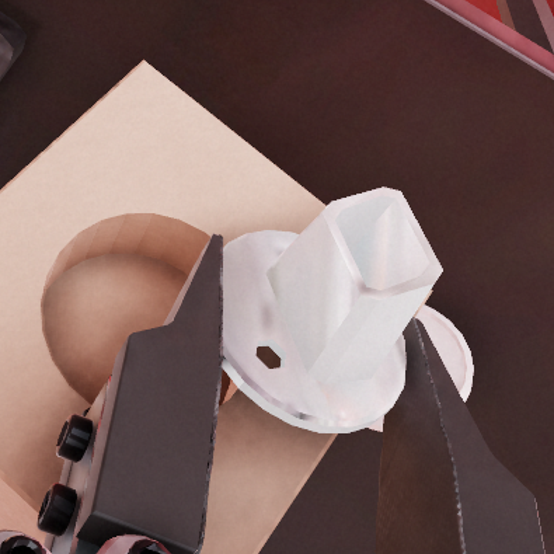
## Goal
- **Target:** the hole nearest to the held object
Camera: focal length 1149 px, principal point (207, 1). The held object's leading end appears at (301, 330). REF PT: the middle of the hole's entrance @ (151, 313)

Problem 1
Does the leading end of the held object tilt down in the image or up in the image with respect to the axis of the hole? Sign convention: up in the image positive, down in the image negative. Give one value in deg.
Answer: -12

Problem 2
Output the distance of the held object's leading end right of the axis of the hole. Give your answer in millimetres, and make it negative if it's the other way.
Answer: +21

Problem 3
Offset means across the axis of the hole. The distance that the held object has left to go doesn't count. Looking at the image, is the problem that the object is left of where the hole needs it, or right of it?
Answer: It's right of it.

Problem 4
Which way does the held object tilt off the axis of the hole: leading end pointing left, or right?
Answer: Left

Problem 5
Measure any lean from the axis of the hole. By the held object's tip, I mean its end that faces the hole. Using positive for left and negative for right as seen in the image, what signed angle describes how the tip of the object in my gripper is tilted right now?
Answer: 8°

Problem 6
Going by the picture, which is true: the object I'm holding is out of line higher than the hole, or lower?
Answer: lower

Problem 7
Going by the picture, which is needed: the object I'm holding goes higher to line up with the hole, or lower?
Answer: higher

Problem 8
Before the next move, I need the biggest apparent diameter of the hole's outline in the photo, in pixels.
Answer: 225

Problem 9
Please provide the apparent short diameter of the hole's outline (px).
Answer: 206

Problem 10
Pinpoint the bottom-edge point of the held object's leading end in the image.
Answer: (318, 434)

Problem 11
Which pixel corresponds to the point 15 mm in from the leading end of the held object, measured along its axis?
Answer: (347, 271)

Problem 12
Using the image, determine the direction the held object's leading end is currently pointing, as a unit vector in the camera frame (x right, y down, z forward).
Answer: [-0.40, 0.72, 0.57]

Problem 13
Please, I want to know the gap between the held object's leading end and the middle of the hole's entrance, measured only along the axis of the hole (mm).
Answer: 8

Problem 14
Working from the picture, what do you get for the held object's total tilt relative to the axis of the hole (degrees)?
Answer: 15
